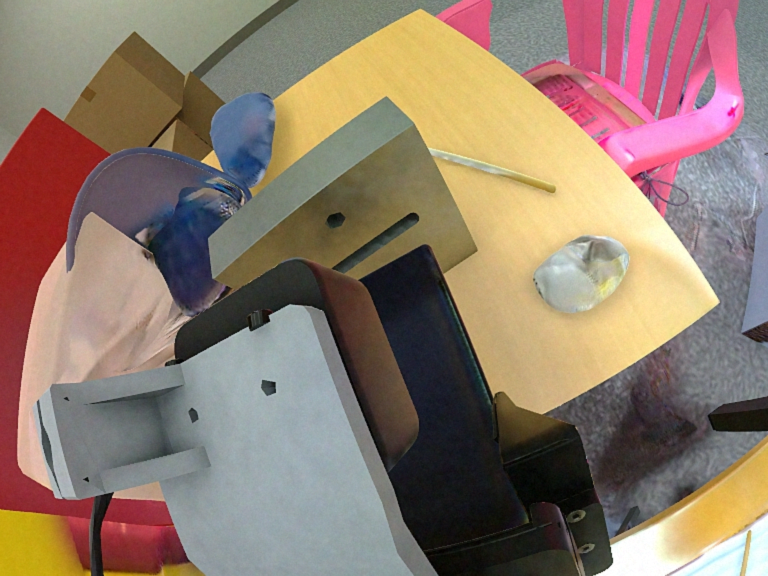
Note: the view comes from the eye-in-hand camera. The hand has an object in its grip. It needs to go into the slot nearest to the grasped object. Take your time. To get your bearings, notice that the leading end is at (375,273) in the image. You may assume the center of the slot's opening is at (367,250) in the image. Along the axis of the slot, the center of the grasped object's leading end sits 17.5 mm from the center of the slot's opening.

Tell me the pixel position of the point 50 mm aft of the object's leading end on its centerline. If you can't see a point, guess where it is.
(394,341)

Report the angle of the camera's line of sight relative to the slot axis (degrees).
52°

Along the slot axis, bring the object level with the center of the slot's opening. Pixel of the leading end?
(365,253)

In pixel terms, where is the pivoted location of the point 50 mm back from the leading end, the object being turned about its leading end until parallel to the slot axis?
(410,341)

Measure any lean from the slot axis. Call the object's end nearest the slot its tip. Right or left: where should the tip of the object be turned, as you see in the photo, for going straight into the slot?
left

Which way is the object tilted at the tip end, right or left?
Right

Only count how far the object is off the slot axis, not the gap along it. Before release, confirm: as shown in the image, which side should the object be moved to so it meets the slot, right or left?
Right

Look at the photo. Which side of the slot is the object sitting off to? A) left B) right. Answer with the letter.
A

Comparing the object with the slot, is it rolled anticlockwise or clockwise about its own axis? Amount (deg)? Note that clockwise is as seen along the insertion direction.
0°

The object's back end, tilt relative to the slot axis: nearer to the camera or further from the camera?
Nearer

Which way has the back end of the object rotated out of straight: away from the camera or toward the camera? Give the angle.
Toward the camera, 9°
